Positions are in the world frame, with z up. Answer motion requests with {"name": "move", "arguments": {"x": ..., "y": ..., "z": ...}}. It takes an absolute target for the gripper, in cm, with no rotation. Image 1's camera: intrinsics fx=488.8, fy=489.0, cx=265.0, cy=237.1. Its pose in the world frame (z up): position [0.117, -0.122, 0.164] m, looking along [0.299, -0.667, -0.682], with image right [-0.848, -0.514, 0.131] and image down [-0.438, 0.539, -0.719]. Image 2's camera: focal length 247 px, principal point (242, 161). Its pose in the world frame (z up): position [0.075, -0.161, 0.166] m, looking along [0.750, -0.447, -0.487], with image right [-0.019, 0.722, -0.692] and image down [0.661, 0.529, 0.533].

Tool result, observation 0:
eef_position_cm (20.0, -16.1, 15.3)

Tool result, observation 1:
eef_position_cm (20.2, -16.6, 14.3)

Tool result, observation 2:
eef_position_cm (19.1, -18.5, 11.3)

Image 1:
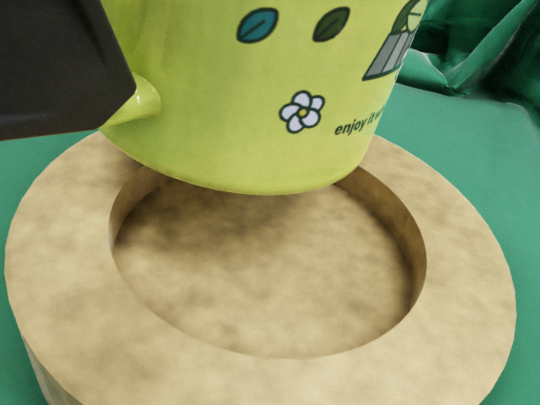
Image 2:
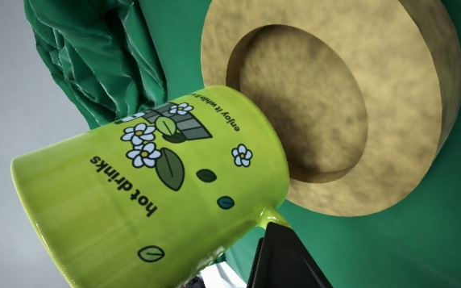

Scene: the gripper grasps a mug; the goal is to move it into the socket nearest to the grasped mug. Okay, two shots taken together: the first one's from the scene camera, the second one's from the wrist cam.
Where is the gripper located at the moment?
(19.1, -18.5, 11.3)

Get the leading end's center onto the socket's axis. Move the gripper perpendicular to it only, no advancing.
{"name": "move", "arguments": {"x": 16.4, "y": -16.8, "z": 11.3}}
